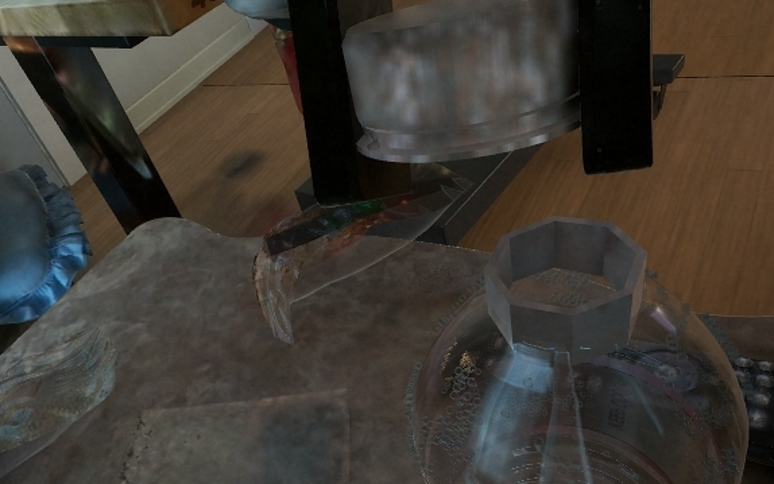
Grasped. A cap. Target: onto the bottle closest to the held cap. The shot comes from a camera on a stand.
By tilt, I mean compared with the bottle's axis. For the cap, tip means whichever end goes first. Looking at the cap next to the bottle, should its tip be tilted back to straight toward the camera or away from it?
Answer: Its tip should be tilted back away from the camera.

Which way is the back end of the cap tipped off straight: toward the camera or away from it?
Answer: The back end is tipped away from the camera.

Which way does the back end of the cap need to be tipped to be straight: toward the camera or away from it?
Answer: The back end needs to be tipped toward the camera.

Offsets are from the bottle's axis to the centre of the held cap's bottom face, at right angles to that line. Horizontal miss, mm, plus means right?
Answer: -11.3 mm

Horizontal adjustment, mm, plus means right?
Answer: 11.3 mm

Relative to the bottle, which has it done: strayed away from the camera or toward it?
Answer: toward

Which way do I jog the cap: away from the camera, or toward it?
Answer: away
